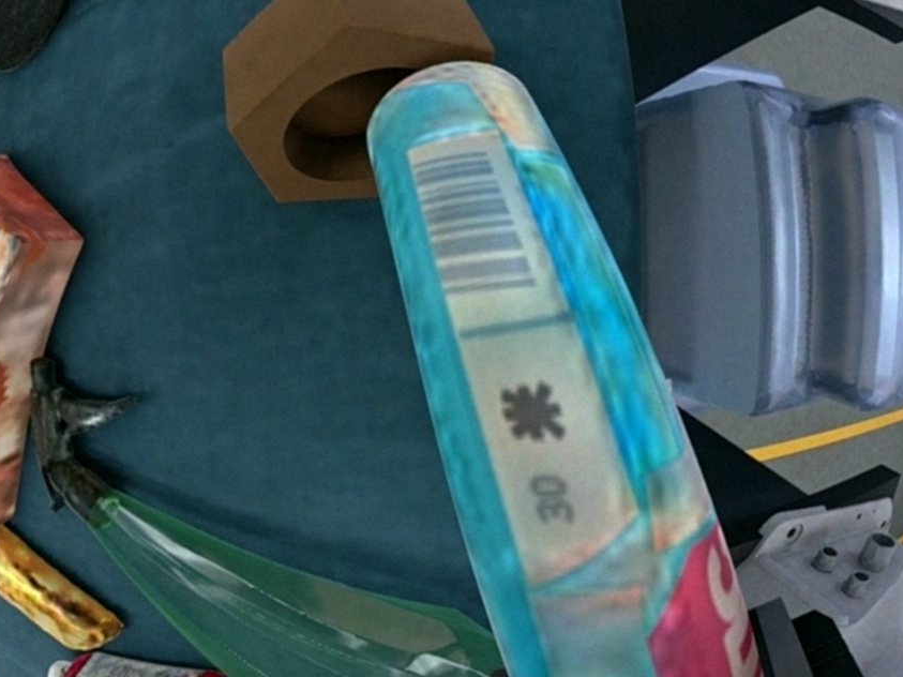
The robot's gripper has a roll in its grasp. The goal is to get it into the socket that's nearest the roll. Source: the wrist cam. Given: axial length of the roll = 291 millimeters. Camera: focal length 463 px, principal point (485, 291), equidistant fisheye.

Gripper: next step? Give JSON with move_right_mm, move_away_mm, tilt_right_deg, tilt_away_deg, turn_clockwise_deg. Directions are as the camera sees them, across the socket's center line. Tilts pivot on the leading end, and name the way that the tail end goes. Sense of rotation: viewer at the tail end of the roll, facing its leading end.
{"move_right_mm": -20.8, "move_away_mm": -1.9, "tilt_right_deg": 4, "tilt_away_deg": 13, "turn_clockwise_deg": 0}
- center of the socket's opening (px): (372, 131)
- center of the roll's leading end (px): (450, 124)
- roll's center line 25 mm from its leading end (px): (474, 189)
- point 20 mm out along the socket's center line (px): (391, 189)
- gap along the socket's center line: 6 mm
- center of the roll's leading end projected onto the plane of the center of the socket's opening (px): (443, 108)
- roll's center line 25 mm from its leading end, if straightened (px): (482, 199)
